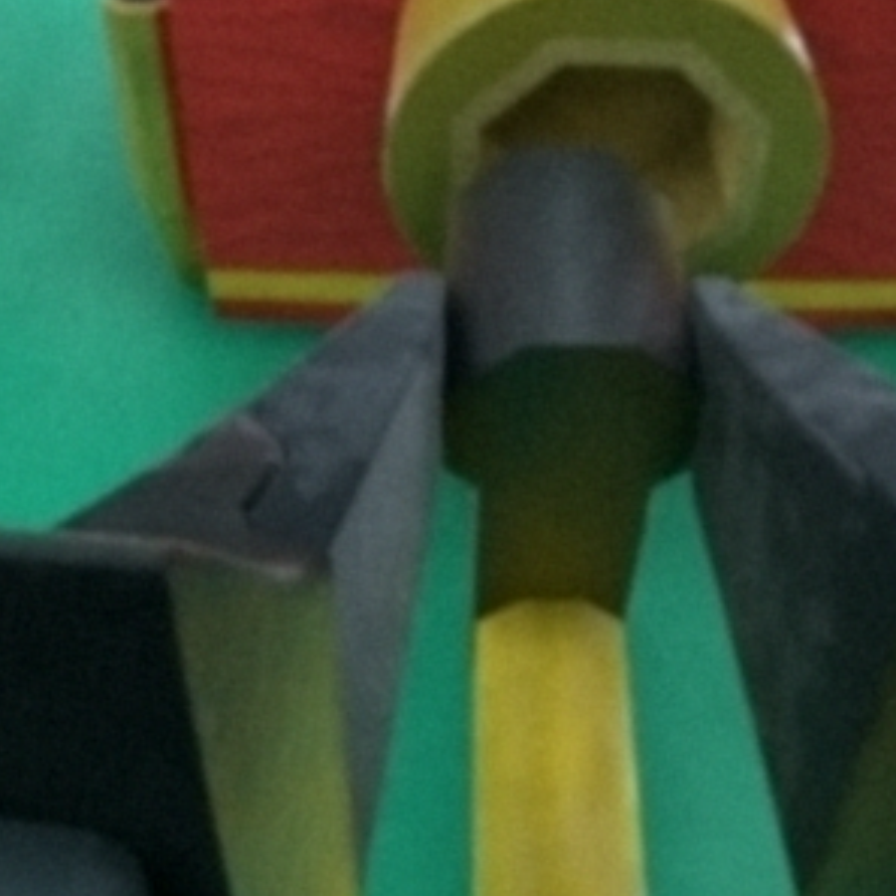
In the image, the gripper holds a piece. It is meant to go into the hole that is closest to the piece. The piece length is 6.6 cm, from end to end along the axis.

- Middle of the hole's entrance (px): (609, 175)
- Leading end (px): (555, 234)
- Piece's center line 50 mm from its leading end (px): (588, 675)
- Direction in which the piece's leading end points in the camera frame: [0.00, -0.58, 0.81]
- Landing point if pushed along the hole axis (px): (553, 191)
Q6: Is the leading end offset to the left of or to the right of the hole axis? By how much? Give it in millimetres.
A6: Left, 6 mm
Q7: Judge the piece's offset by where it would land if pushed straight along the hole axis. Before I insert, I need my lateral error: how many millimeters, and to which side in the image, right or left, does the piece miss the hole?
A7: 6 mm, left
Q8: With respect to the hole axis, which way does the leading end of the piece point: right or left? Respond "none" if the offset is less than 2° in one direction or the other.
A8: none
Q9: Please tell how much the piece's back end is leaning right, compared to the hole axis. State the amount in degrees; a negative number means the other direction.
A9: 1
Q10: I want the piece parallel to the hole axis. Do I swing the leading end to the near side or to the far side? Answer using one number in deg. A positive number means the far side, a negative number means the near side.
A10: -1
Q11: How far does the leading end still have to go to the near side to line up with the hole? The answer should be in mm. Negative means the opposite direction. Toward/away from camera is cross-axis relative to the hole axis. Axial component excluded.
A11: 1
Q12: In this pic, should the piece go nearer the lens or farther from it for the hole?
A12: Nearer
